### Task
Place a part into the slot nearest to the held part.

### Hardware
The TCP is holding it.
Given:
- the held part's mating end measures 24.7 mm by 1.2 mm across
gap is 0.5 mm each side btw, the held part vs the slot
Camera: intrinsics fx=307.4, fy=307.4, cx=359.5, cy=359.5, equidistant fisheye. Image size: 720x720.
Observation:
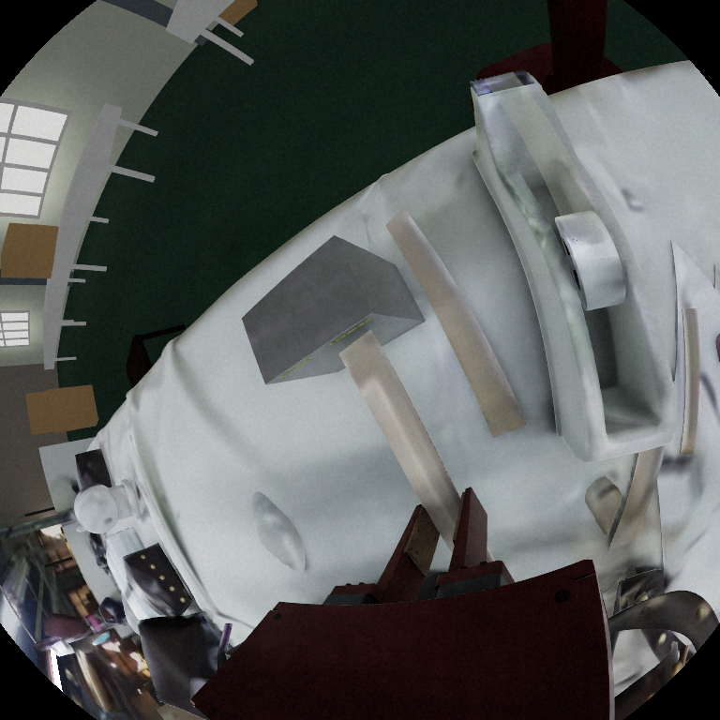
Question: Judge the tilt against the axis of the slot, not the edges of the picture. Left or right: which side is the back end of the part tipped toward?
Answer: Right

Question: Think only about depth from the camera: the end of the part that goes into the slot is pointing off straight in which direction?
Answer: Toward the camera

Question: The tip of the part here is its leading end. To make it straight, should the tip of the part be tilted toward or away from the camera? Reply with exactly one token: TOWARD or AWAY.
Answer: AWAY
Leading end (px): (354, 340)
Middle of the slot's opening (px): (349, 332)
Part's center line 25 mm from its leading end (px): (376, 380)
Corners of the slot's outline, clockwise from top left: (331, 343), (366, 320), (368, 320), (333, 343)
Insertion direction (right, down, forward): [-0.41, -0.89, 0.17]
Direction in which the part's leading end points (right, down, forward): [-0.49, -0.86, 0.13]
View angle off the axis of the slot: 75°
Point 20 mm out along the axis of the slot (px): (364, 364)
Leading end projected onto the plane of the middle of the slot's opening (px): (349, 332)
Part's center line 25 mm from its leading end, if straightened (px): (373, 381)
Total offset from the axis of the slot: 0.3 mm
